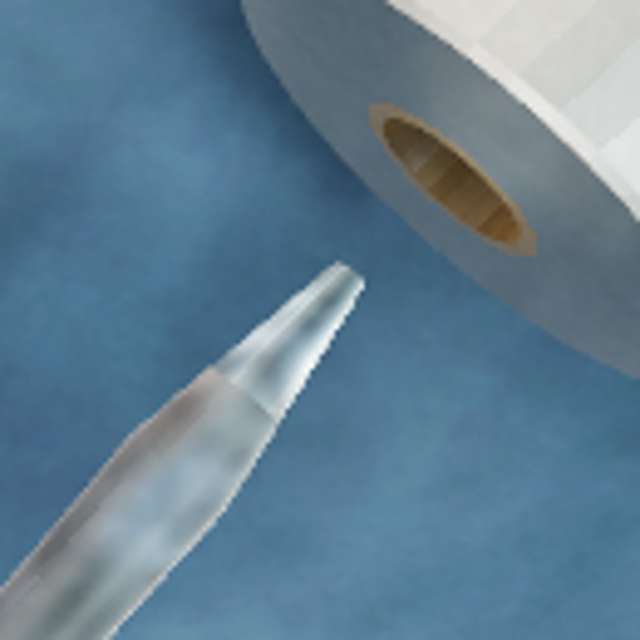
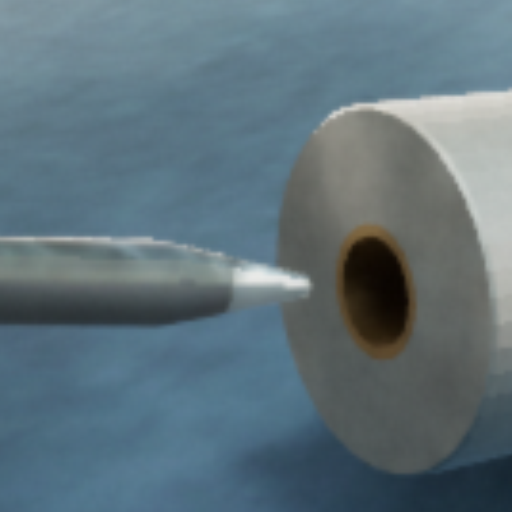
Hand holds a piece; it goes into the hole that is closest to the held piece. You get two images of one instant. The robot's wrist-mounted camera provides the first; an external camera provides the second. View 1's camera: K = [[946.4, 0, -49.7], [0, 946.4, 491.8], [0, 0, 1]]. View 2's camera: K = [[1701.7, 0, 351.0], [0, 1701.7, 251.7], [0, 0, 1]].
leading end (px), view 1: (349, 274)
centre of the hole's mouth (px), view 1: (449, 181)
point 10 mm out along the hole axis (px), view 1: (347, 278)
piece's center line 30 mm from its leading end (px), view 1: (101, 558)
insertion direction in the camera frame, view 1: [0.66, -0.68, -0.31]
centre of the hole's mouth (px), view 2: (374, 292)
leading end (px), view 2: (303, 286)
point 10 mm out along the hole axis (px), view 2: (306, 303)
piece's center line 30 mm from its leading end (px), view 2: (83, 282)
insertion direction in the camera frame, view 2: [0.82, -0.12, 0.56]
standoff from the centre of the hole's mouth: 10 mm
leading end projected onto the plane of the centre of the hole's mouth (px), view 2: (370, 275)
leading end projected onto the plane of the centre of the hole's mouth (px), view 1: (453, 175)
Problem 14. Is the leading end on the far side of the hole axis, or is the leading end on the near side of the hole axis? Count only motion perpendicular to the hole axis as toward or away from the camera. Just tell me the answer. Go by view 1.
near side
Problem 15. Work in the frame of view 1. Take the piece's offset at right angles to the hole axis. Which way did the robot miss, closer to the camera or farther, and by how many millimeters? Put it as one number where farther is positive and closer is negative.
-2 mm
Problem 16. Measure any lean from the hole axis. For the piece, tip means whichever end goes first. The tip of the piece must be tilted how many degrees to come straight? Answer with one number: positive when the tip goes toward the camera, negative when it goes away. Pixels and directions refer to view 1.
+7°
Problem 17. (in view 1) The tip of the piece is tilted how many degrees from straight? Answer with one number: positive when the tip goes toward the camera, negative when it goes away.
-7°
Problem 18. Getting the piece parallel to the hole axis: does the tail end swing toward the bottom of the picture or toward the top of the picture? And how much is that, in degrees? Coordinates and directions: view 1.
up, 6°
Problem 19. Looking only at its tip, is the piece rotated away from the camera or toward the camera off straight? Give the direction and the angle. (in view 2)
Away from the camera, 5°
